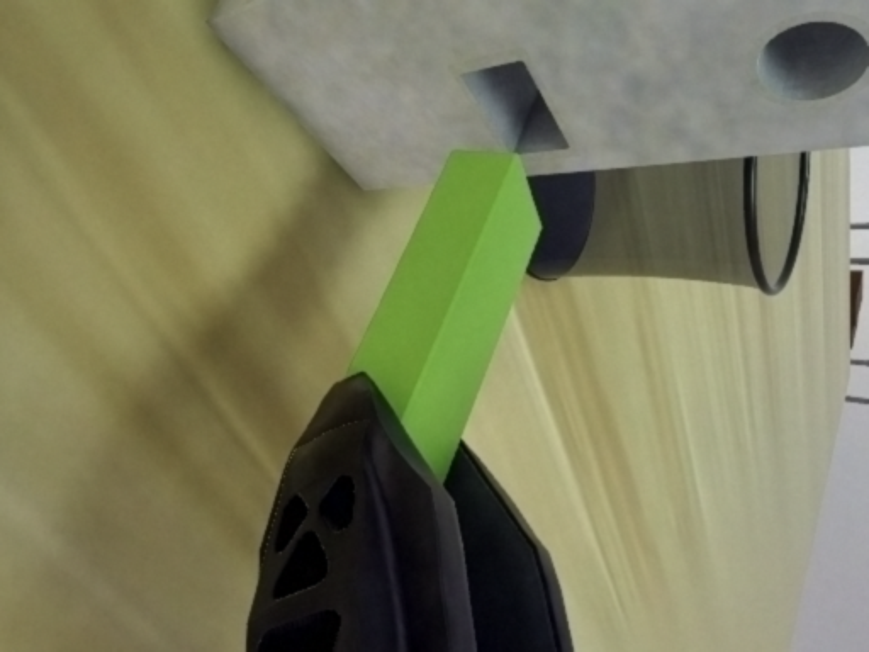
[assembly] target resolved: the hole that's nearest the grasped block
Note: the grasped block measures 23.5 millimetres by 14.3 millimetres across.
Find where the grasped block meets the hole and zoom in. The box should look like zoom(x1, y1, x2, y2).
zoom(270, 10, 760, 500)
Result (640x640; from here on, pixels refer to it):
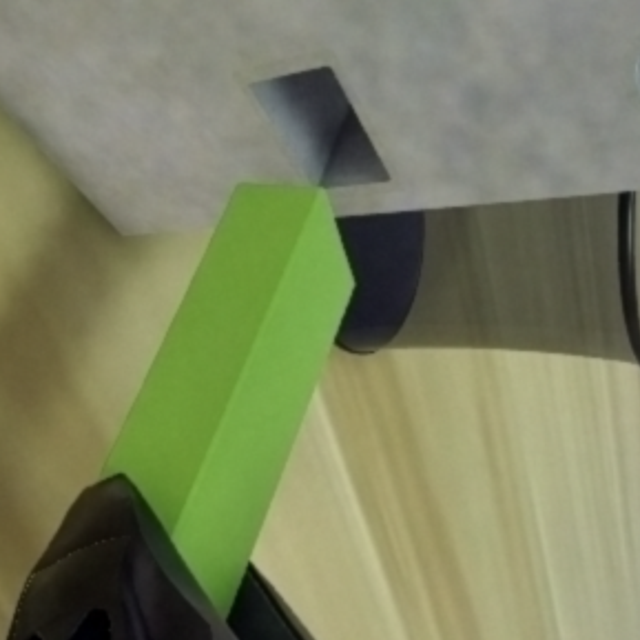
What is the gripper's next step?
Roll the grasped block 12.6° anticlockwise, as seen from its rear end. Move the grasped block 3.0 mm to the left and 3.4 mm nearer to the camera. Then slide it straight in.
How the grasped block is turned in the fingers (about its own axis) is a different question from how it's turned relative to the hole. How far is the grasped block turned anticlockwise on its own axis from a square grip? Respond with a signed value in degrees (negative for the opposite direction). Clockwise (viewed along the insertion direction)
-11.9
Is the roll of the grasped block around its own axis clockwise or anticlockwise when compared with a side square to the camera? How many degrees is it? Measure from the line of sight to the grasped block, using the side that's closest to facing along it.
29.4° anticlockwise
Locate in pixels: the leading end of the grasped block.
(300, 234)
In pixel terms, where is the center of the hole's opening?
(321, 133)
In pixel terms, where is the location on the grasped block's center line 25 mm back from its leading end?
(243, 366)
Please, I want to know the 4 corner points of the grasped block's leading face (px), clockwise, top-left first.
(237, 179), (324, 184), (357, 283), (279, 275)
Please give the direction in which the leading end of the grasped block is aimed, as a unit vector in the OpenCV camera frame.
[0.37, -0.86, 0.35]
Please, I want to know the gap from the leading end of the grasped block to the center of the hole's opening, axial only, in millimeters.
16.7
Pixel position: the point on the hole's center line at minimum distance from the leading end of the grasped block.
(287, 215)
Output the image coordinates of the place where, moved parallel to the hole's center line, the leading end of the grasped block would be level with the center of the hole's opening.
(333, 154)
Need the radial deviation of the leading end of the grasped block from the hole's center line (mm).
4.6
